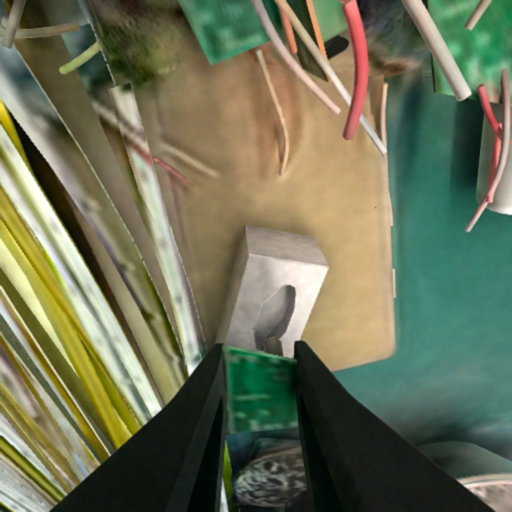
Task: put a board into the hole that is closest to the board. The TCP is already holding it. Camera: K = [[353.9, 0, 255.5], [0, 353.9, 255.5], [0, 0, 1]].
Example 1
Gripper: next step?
Move the board 7 mm right and 8 mm toward the camera. Then push it straight in.
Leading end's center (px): [259, 368]
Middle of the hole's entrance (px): [273, 319]
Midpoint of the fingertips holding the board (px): [259, 357]
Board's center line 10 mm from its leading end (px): [262, 393]
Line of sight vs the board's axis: 48°
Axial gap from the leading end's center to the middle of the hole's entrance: 14 mm
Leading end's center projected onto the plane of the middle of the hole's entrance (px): [255, 338]
